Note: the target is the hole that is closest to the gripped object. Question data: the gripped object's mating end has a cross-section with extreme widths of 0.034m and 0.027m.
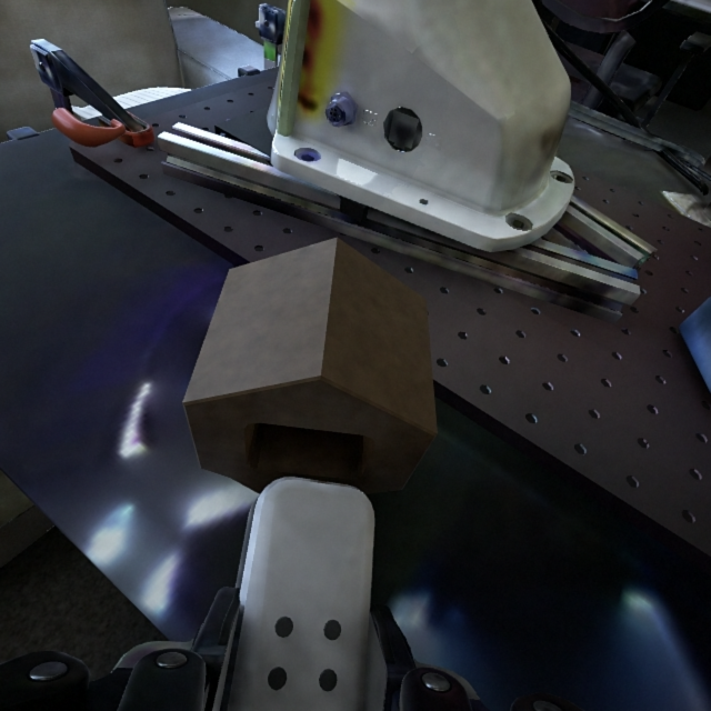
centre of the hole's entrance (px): (307, 453)
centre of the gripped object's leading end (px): (313, 486)
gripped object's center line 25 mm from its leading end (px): (302, 577)
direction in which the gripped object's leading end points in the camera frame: [0.08, -0.88, 0.47]
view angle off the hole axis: 63.9°
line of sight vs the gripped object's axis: 79.3°
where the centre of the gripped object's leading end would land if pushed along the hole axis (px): (315, 463)
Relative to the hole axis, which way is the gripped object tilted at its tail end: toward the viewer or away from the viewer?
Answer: away
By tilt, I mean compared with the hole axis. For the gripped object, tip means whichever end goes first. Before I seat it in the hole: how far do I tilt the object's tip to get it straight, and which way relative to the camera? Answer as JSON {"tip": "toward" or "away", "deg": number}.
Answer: {"tip": "away", "deg": 11.5}
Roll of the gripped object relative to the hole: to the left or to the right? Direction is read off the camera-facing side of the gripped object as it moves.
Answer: right
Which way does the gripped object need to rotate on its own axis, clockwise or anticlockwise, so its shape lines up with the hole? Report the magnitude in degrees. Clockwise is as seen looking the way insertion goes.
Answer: anticlockwise, 9.7°
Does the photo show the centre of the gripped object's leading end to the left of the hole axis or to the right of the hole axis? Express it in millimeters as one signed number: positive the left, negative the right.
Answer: -2.9
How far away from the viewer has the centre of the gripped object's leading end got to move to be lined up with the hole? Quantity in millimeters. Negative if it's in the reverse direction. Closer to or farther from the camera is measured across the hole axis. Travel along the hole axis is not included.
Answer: -6.2
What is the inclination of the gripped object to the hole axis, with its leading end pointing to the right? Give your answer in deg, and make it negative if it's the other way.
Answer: 0.4
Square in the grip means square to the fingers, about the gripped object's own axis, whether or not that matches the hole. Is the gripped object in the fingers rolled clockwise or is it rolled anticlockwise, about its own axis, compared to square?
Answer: clockwise
